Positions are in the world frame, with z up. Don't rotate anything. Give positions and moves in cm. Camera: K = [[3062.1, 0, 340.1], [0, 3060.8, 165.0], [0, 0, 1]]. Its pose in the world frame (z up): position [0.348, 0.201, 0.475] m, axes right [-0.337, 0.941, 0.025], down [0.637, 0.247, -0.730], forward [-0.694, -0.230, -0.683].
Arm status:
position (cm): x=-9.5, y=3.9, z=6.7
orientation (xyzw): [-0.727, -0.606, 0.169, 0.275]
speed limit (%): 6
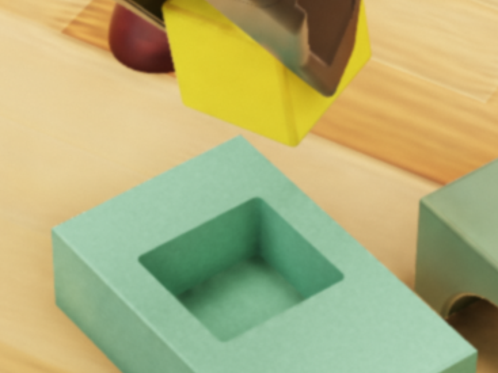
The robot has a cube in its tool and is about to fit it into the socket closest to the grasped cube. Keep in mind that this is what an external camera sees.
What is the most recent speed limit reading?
6%
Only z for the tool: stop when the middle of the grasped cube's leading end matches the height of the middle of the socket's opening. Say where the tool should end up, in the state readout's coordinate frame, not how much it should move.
x=-9.5, y=3.9, z=3.3
